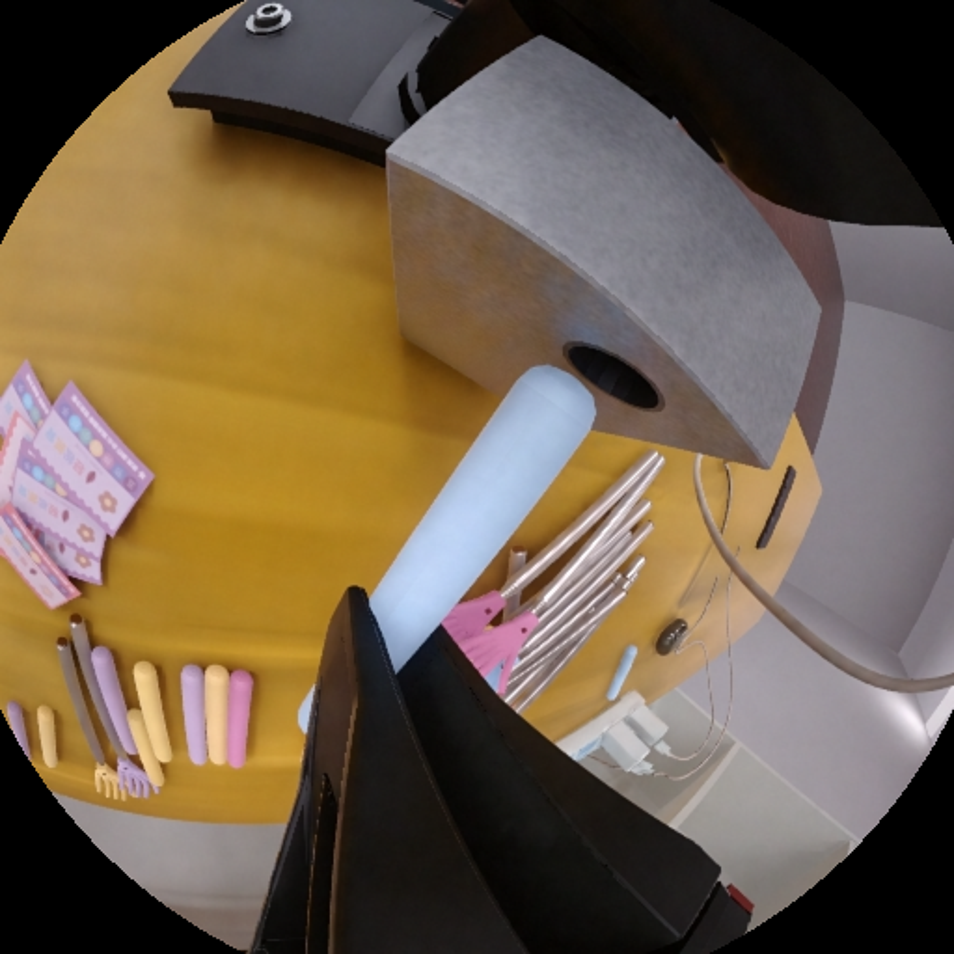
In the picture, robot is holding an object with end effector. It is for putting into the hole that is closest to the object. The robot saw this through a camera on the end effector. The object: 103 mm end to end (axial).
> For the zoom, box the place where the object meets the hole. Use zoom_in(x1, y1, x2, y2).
zoom_in(350, 200, 820, 670)
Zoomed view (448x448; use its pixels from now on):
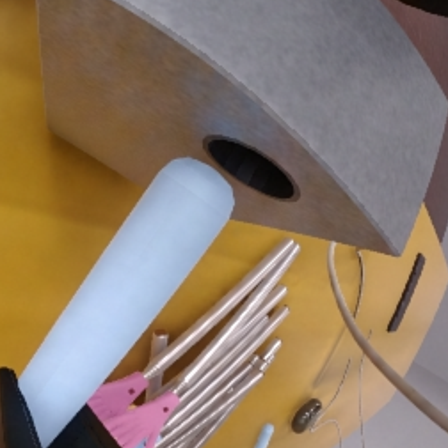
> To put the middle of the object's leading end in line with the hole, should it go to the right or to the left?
right
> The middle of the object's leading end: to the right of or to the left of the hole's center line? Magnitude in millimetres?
left, 5.4 mm
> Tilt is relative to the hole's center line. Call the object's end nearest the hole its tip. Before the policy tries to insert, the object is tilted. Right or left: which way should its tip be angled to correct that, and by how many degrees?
Left, 5 degrees
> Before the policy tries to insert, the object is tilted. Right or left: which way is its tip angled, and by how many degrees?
Right, 5 degrees
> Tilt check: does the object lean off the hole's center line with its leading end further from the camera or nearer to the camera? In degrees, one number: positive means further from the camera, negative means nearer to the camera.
-9
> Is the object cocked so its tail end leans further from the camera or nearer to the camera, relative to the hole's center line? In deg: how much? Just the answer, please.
further, 9°
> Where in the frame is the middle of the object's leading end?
(212, 169)
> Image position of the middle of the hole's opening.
(250, 170)
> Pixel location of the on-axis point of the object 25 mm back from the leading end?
(124, 292)
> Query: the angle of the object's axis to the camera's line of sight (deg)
82°
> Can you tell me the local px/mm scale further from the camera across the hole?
2.0
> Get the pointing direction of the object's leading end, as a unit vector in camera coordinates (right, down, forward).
[0.56, -0.79, -0.24]
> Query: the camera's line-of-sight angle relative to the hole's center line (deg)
70°
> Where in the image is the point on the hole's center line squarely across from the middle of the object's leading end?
(240, 188)
